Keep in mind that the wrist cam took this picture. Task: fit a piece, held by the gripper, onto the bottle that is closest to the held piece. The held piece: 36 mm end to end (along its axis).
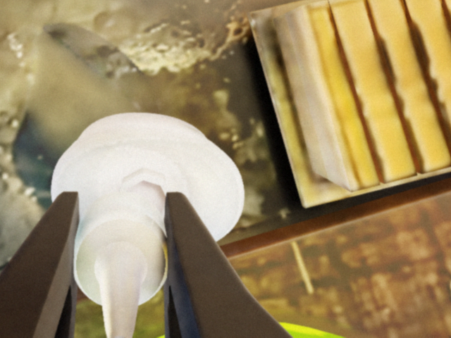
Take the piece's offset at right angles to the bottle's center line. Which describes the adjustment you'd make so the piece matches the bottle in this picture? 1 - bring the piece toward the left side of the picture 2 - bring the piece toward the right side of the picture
2
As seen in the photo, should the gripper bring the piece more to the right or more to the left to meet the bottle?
It should bring it more to the right.
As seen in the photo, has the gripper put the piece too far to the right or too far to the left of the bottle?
It has put it too far to the left.
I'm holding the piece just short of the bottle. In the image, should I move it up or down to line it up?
up
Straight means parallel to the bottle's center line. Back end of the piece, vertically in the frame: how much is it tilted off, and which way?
6.4°, down
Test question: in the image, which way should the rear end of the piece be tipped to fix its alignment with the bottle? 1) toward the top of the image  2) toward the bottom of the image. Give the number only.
1
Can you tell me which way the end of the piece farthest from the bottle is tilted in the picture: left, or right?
Right
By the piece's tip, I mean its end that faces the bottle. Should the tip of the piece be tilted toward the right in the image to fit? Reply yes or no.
yes
